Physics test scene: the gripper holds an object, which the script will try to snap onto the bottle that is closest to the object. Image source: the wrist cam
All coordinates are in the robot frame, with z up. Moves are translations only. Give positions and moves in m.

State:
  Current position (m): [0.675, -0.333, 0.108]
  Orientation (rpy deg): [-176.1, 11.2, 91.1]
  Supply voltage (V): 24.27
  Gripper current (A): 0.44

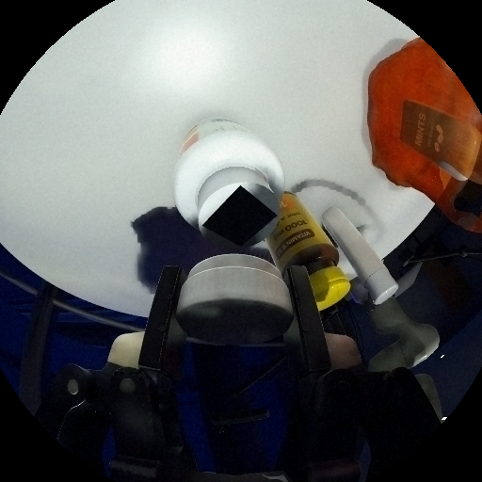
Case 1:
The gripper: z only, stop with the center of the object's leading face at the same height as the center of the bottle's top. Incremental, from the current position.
[0.000, 0.000, -0.018]
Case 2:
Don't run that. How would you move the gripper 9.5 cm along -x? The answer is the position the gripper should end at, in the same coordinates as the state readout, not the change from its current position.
[0.580, -0.333, 0.108]
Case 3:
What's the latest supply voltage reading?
24.27 V
